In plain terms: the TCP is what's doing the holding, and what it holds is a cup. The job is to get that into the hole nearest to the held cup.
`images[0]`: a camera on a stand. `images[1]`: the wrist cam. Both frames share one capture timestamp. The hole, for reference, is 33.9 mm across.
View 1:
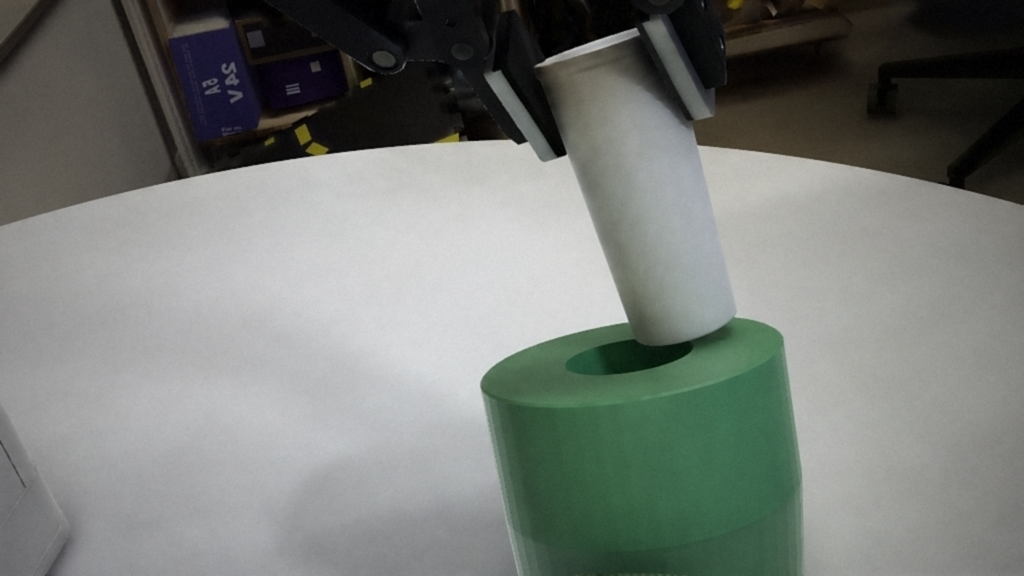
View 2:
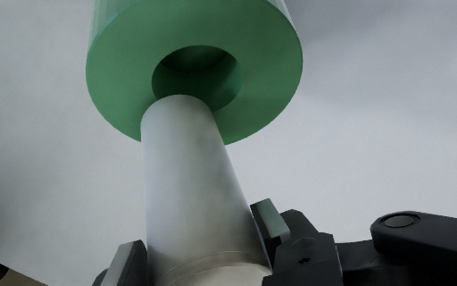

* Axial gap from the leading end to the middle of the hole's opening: 0.0032 m
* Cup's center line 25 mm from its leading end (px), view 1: (659, 238)
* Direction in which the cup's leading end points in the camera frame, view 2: [-0.22, -0.64, 0.74]
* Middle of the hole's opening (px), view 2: (197, 82)
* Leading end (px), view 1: (685, 324)
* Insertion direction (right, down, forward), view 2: [-0.14, -0.75, 0.64]
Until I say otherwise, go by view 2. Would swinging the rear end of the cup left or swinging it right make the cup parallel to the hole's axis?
Left
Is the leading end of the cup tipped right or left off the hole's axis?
Left
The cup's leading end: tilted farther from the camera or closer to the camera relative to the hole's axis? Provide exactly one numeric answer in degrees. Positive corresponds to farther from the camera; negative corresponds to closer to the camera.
8
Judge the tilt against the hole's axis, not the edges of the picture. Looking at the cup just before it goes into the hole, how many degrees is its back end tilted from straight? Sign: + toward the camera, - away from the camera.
+8°
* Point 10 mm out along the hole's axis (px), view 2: (200, 101)
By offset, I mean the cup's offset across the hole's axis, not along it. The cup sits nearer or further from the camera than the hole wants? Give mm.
Further, 17.4 mm.
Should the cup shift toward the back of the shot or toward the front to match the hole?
Toward the front
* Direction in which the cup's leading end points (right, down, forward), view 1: [0.32, 0.92, 0.25]
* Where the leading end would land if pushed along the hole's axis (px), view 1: (687, 335)
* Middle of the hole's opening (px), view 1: (628, 355)
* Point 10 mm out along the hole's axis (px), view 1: (622, 318)
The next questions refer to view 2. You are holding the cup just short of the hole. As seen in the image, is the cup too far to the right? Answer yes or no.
No
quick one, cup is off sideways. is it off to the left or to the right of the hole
to the left
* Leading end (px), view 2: (177, 124)
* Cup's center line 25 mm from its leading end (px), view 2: (186, 167)
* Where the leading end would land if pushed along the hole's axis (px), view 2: (176, 118)
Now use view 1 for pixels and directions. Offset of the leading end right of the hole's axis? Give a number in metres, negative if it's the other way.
0.0162
